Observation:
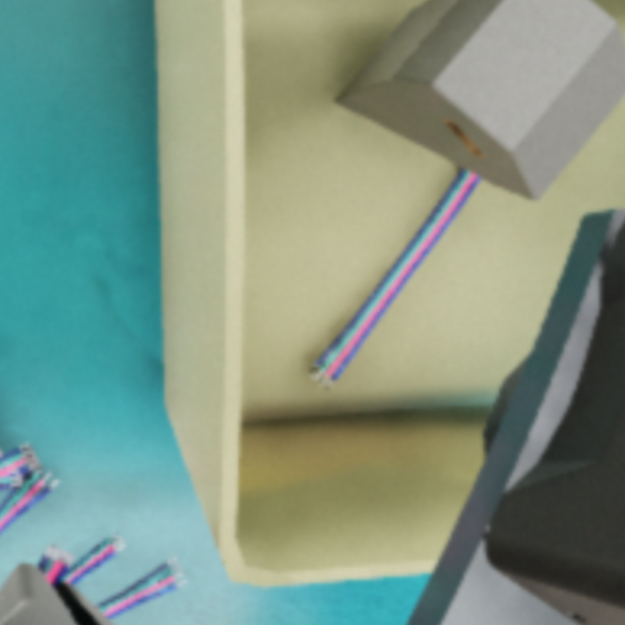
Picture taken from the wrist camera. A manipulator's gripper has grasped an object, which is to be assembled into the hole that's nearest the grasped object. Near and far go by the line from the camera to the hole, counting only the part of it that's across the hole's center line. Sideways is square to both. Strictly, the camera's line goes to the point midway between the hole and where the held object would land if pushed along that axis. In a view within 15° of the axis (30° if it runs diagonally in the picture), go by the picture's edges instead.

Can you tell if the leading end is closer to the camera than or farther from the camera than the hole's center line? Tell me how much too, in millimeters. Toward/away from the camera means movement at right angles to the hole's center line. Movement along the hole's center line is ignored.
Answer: Can't tell exactly from this view: somewhere between 10.0 mm closer and 1.0 mm farther. I'd look again from closer, or from another side.

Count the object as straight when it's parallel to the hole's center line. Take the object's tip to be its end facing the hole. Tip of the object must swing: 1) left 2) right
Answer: 2

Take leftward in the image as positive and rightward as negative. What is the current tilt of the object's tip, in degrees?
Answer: 10.3°

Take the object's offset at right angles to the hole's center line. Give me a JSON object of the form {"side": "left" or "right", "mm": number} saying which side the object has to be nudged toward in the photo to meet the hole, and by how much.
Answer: {"side": "right", "mm": 4.4}
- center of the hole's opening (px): [464, 138]
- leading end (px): [63, 550]
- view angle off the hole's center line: 76.9°
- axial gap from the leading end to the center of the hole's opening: 96.1 mm
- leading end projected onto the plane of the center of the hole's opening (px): [446, 116]
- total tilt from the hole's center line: 12.5°
